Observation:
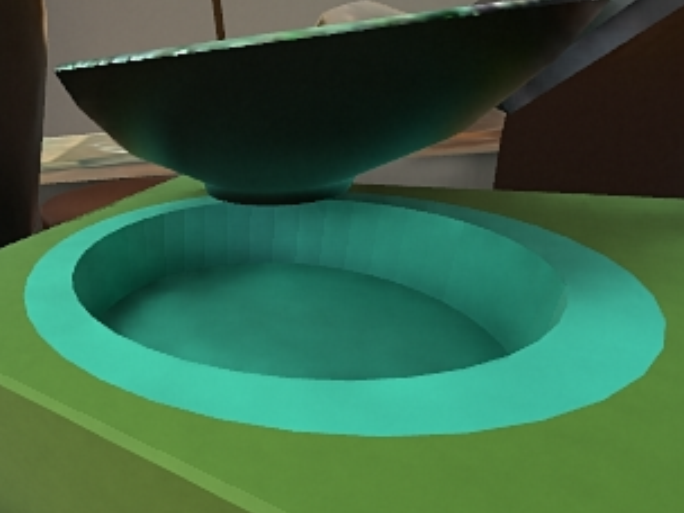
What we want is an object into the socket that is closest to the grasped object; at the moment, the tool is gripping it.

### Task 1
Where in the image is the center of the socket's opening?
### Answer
(280, 252)

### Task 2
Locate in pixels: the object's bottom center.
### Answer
(275, 185)

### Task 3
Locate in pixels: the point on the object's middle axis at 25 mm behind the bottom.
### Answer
(282, 49)

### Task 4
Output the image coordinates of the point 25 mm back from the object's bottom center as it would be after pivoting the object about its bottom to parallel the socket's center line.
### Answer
(284, 49)

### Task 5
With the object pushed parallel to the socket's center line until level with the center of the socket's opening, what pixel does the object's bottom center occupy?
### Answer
(273, 212)

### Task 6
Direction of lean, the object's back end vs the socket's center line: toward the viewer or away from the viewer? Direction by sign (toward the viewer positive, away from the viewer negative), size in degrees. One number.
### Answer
+2

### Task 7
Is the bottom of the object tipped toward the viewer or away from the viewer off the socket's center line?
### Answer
away

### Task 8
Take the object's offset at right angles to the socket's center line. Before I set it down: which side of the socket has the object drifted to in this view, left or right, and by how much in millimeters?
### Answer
Left, 1.8 millimeters

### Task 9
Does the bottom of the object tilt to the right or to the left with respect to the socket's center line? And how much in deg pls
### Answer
right, 1°

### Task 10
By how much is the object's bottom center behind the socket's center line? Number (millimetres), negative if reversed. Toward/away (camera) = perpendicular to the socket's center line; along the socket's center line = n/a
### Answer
+24.4

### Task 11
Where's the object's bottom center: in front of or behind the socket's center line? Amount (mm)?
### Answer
behind, 24.4 mm
